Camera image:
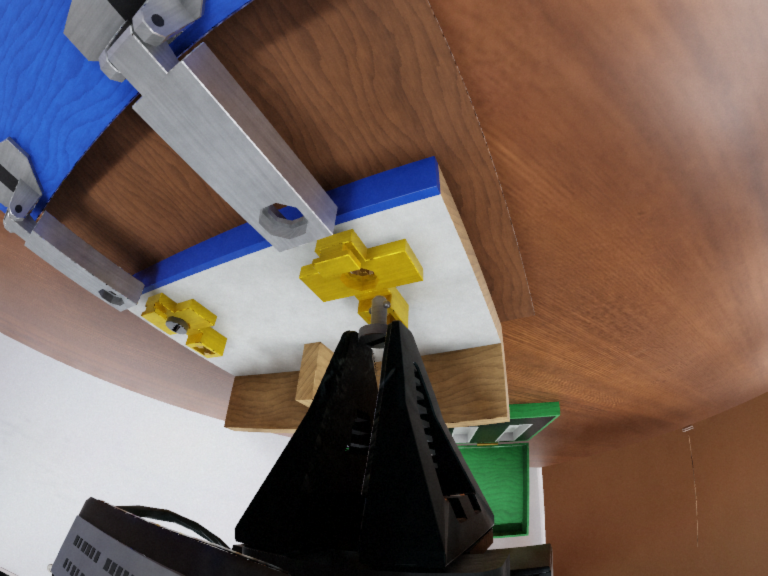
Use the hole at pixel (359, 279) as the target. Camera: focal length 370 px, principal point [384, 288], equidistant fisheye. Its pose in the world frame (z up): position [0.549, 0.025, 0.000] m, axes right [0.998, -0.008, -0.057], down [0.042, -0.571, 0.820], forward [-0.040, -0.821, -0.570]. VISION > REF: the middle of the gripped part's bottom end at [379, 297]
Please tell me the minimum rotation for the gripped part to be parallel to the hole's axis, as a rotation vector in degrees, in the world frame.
[-4, -1, 0]
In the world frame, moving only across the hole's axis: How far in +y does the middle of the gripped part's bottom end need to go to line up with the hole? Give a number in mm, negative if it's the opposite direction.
-2.4
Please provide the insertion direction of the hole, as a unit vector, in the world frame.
[0.00, 0.00, -1.00]
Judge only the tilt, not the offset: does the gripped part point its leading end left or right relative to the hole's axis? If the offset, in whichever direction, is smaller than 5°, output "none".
none
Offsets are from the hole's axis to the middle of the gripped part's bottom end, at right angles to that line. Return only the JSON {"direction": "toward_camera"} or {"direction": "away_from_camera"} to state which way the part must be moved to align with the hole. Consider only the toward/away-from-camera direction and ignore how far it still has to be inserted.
{"direction": "away_from_camera"}
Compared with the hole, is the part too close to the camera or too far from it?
Too close
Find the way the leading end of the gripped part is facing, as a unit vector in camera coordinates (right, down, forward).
[0.03, -0.86, 0.51]
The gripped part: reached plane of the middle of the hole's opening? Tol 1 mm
no
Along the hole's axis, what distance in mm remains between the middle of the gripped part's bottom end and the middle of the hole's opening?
9.9 mm
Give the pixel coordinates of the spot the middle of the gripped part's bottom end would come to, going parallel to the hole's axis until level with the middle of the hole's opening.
[381, 276]
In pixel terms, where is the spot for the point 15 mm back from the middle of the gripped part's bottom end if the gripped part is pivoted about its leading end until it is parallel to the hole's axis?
[377, 332]
